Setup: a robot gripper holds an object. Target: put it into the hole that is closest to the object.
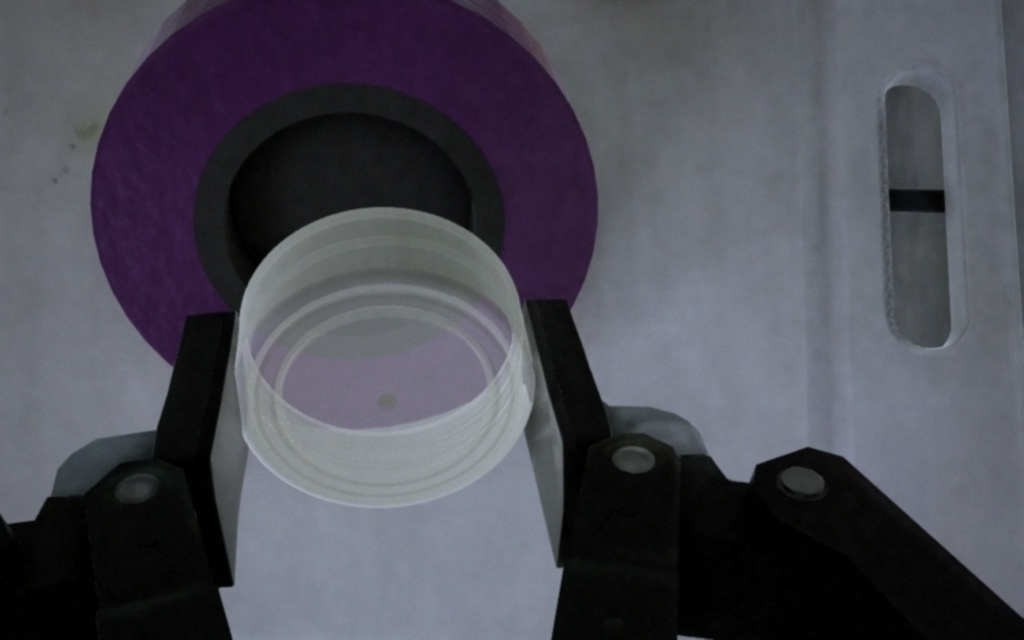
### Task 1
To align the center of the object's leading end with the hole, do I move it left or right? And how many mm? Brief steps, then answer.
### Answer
Leading end at (382, 329), hole at (351, 230)
Gap along the axis ≈ 43.0 mm
Pushed straight in, it lands at (379, 208)
Its miss has a component of 27.7 px right
Scale that way ≈ 5.32 px/mm
Offset = 27.7 / 5.32 = 5.2 mm
Final answer: 5.2 mm left
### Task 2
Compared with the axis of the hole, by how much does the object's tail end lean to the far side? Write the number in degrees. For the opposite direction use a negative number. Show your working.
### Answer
If it were straight, the object would be seen about 32° from end-on
It's seen about 35° from end-on
Its tail end leans 35 - 32 = 3° to the far side, so its leading end points to the near side
Final answer: 3
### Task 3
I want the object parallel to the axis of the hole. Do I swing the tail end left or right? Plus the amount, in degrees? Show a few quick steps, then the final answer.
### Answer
Leading end at (382, 329)
10 mm back along its center line: (384, 367)
If it were straight, that would be at (383, 364)
The difference has a component of 1.1 px right
At about 6.73 px/mm, that's 1.1 / 6.73 = 0.2 mm
Its tail end leans asin(0.2 / 10) = 1° that way, so its leading end points left
Final answer: 1° left
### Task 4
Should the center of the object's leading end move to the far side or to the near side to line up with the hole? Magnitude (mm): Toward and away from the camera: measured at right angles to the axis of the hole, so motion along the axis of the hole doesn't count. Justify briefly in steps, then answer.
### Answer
Leading end at (382, 329), hole at (351, 230)
Gap along the axis ≈ 43.0 mm
Pushed straight in, it lands at (379, 208)
Its miss has a component of 22.6 px to the near side
Scale that way ≈ 4.74 px/mm
Offset = 22.6 / 4.74 = 4.8 mm
Final answer: 4.8 mm to the far side
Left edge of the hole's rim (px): (223, 230)
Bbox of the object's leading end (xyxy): [239, 207, 521, 435]
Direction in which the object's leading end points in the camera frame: [-0.12, -0.57, 0.81]
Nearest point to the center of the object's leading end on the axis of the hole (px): (349, 355)
